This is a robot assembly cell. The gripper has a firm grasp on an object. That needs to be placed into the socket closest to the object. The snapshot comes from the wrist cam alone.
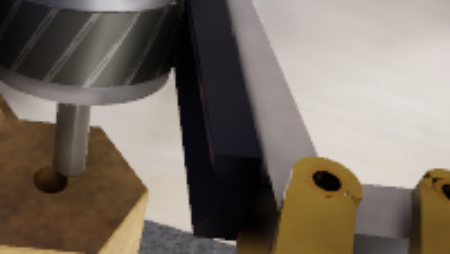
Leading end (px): (68, 169)
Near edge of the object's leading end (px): (67, 178)
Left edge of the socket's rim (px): (32, 178)
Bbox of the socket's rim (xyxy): [32, 166, 68, 193]
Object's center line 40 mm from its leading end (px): (82, 18)
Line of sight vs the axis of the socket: 43°
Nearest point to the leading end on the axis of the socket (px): (51, 169)
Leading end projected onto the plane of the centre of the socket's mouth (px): (67, 179)

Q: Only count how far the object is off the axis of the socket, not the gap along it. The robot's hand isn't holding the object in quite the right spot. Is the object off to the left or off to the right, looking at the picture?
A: It's off to the right.

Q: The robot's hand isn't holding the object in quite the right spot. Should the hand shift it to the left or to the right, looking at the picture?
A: It should shift it to the left.

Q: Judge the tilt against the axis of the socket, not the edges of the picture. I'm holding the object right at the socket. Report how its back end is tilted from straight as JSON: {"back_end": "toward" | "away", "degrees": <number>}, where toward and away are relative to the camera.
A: {"back_end": "away", "degrees": 14}

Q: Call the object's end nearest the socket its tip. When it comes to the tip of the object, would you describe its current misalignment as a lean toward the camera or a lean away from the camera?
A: Toward
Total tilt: 14°
